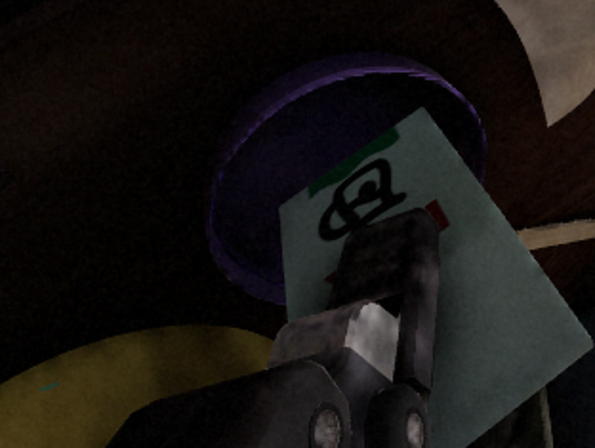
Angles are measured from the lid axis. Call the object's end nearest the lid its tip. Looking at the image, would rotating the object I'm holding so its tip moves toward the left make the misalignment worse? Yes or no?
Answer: No

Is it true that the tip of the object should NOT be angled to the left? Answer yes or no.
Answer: no

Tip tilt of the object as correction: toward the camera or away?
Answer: As correction, the tip should be tilted 9° toward the camera.

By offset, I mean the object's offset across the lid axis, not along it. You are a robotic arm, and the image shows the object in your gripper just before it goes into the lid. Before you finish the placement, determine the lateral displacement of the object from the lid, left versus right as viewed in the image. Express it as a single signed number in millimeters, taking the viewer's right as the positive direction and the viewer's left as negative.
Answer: +7 mm

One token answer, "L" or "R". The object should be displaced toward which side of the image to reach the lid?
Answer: L

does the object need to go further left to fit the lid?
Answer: yes
